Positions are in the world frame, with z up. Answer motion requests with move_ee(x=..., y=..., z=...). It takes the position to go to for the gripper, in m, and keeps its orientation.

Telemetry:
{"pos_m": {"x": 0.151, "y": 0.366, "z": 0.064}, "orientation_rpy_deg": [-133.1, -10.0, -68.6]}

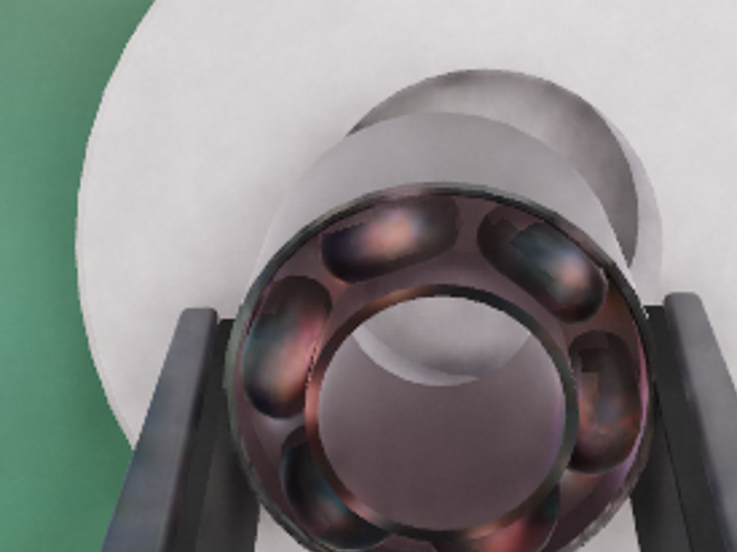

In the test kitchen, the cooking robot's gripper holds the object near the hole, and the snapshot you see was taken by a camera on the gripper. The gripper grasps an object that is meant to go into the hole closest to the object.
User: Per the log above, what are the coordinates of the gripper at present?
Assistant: {"x": 0.151, "y": 0.366, "z": 0.064}
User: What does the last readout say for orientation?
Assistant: [-133.1, -10.0, -68.6]
